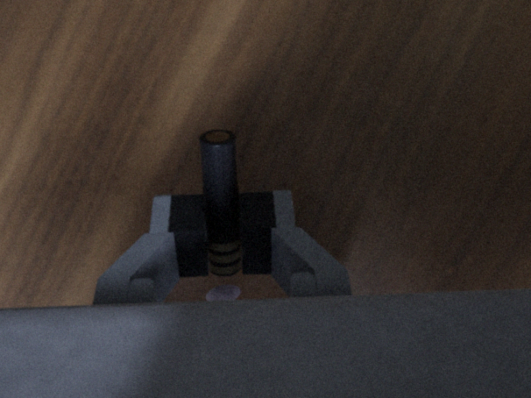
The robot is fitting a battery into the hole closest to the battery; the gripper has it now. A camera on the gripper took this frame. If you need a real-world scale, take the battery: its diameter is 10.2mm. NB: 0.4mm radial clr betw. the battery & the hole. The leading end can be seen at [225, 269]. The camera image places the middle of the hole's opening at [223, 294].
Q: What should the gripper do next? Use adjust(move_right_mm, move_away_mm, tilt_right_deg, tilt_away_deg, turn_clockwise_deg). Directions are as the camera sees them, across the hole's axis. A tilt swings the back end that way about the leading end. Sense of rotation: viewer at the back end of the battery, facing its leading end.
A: adjust(-2.2, 0.8, -7, 8, 0)
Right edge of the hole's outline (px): [240, 290]
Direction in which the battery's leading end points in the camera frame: [0.04, 0.87, 0.50]
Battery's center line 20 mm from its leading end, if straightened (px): [212, 210]
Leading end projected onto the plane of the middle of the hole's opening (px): [230, 293]
